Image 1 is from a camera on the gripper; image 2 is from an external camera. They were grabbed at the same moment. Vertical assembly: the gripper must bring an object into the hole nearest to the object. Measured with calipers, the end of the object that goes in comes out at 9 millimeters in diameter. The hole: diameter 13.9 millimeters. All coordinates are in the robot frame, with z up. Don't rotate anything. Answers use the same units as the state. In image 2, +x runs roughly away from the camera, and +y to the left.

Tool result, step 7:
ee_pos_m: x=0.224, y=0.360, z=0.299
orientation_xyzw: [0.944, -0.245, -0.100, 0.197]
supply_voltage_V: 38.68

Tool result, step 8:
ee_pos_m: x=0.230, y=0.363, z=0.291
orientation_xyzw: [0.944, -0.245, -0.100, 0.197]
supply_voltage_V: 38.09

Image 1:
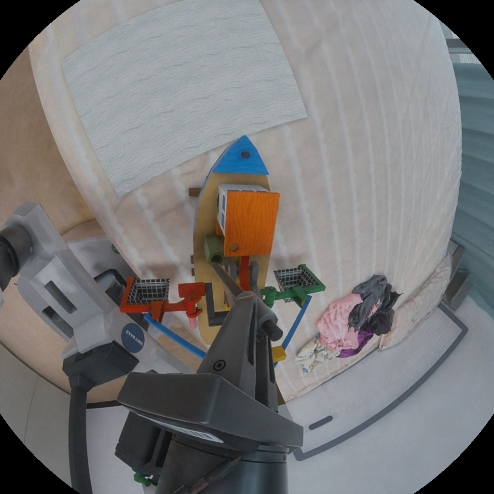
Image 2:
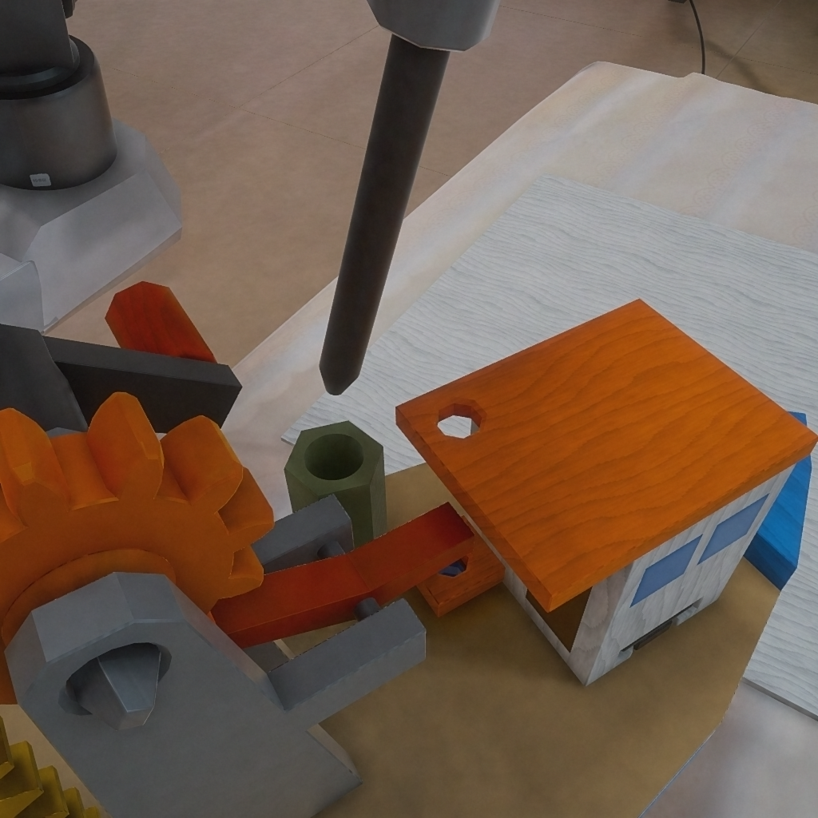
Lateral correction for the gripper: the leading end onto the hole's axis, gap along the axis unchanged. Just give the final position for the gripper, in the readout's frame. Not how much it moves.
x=0.223, y=0.364, z=0.291
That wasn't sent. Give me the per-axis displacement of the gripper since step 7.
x=0.006, y=0.003, z=-0.008
